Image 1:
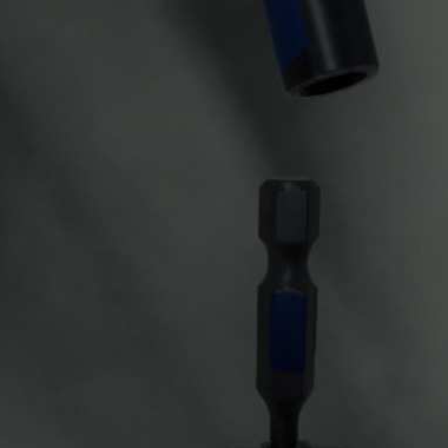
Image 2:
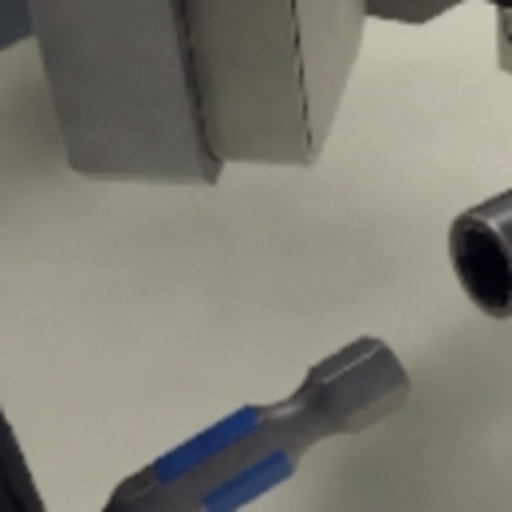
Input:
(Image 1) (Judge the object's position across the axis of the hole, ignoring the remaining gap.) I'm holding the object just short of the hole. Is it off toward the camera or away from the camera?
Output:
It's off away from the camera.
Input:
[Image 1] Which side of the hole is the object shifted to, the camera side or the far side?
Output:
The far side, 7 mm.
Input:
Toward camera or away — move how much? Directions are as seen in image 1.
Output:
7 mm toward the camera.
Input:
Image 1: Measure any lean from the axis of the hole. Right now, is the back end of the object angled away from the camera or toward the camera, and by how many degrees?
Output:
Away from the camera, 11 degrees
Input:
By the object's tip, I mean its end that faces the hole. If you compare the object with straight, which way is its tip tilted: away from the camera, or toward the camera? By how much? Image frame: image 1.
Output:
Toward the camera, 11 degrees
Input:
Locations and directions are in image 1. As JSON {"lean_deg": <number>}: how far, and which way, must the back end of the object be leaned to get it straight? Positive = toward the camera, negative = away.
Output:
{"lean_deg": 11}
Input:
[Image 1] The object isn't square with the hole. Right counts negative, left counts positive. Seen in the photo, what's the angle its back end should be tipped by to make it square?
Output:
-16°
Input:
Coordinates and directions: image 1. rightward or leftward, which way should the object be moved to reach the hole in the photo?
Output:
rightward
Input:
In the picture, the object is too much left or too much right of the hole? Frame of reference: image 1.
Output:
Too much left
